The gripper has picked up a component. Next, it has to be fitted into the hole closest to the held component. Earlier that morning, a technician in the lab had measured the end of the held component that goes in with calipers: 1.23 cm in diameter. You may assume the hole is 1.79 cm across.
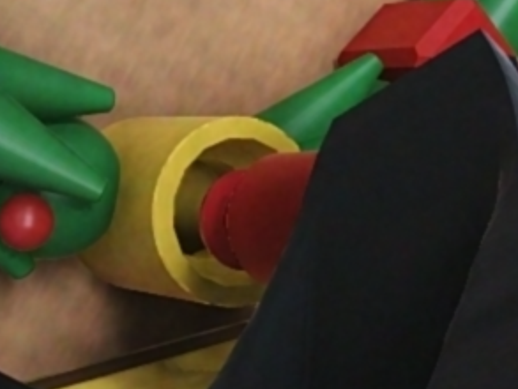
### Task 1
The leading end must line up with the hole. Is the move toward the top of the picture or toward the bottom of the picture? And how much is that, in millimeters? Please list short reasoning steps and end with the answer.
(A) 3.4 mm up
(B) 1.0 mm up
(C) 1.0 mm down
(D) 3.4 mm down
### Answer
Leading end at [236, 219], hole at [239, 211]
Gap along the axis ≈ 4.3 mm
Pushed straight in, it lands at [219, 218]
Its miss has a component of 8.2 px toward the bottom of the picture
Scale that way ≈ 8.02 px/mm
Offset = 8.2 / 8.02 = 1.0 mm
So: B
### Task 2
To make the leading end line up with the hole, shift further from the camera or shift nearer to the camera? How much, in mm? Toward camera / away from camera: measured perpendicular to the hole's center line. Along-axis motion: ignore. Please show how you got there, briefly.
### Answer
Leading end at [236, 219], hole at [239, 211]
Gap along the axis ≈ 4.3 mm
Pushed straight in, it lands at [219, 218]
Its miss has a component of 19.1 px nearer to the camera
Scale that way ≈ 6.98 px/mm
Offset = 19.1 / 6.98 = 2.7 mm
So: Further, 2.7 mm
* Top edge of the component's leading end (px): [240, 170]
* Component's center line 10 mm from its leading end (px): [283, 220]
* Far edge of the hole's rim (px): [301, 217]
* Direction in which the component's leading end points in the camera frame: [-0.63, 0.06, 0.77]
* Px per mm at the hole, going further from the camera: 6.9
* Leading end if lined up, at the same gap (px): [256, 213]
